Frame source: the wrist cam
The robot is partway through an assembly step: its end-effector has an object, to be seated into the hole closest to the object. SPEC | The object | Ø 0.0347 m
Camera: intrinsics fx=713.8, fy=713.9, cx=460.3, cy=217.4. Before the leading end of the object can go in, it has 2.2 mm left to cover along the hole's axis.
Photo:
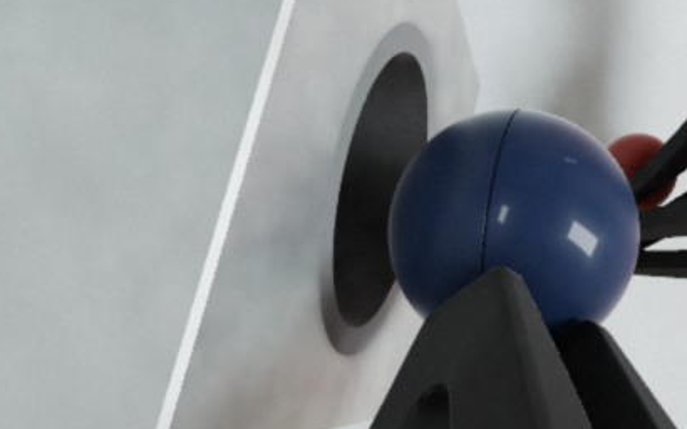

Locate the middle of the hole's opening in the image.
(387, 191)
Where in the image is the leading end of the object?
(396, 220)
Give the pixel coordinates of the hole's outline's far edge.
(419, 200)
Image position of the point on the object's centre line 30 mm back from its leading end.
(603, 243)
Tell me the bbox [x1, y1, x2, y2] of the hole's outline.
[333, 52, 427, 327]
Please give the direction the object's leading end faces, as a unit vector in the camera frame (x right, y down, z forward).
[-0.96, -0.10, 0.26]
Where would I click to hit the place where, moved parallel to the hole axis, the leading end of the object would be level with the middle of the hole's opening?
(382, 217)
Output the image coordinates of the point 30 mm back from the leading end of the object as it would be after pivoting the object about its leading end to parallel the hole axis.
(600, 261)
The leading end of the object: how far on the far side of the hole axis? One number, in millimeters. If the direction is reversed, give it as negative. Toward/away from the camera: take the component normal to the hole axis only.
-0.1
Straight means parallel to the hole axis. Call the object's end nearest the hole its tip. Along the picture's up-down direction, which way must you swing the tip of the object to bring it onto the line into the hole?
Upward
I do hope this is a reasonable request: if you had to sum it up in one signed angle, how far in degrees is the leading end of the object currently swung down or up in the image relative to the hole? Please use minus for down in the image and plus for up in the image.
-5°
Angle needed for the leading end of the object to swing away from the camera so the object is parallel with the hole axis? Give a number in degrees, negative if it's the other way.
-5
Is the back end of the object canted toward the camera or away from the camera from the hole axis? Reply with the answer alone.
Toward
